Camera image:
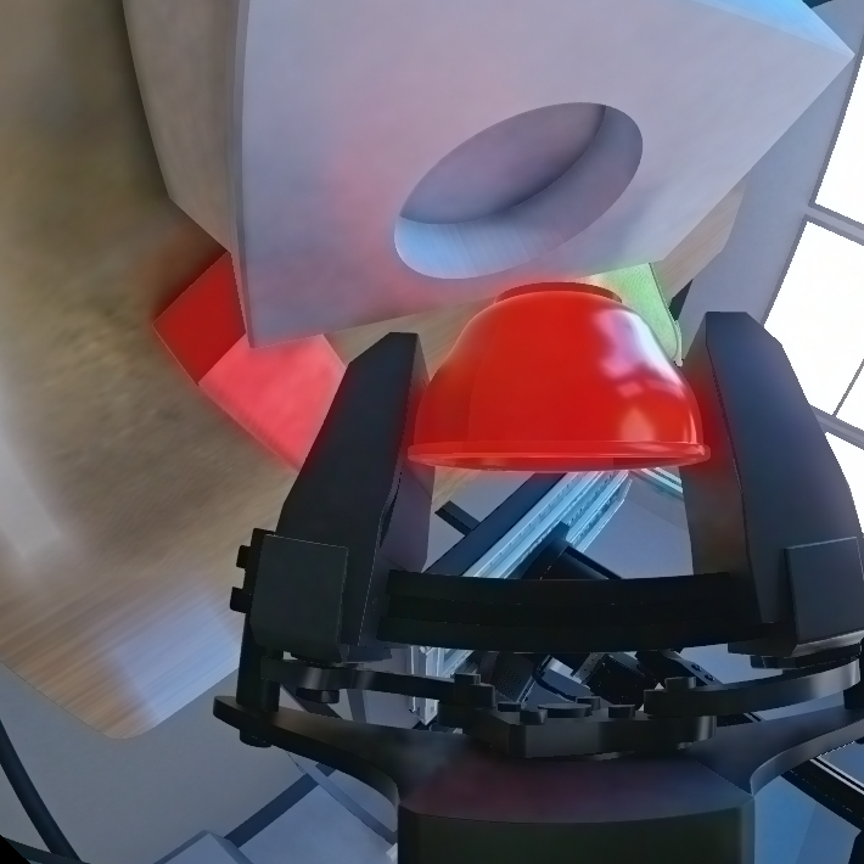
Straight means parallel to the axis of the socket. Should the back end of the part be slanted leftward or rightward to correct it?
It should be slanted rightward.
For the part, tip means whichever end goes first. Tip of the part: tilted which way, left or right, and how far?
25° to the right
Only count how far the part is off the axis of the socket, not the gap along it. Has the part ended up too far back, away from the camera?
Yes
